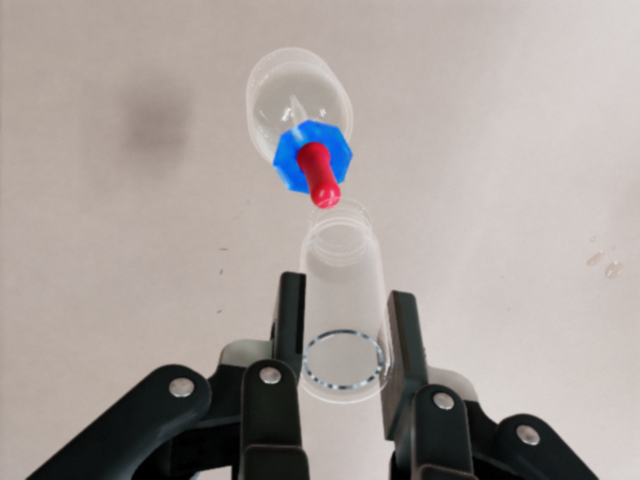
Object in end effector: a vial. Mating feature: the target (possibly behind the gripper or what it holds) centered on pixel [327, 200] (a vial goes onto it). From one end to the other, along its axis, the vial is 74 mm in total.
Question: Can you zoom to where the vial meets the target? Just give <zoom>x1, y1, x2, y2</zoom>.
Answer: <zoom>250, 120, 420, 290</zoom>
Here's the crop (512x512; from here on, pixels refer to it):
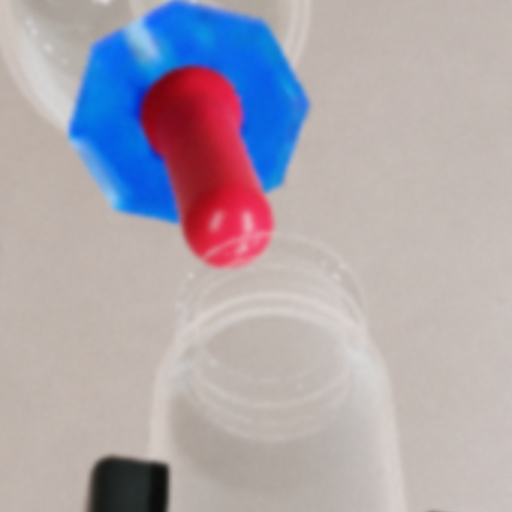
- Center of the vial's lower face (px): [270, 314]
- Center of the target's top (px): [233, 241]
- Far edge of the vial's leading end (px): [295, 391]
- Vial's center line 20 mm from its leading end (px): [272, 405]
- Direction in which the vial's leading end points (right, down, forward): [0.02, -0.54, 0.84]
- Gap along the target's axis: 28 mm
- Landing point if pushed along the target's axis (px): [234, 210]
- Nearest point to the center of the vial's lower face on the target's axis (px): [269, 347]
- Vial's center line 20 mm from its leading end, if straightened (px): [301, 404]
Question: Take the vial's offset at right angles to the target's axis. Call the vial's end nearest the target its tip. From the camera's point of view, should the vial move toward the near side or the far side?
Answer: Toward the far side.
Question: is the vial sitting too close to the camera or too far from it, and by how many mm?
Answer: too close to the camera, 4 mm
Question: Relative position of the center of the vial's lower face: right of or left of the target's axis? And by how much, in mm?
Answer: 1 mm right
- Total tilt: 9 deg
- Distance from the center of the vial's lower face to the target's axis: 5 mm
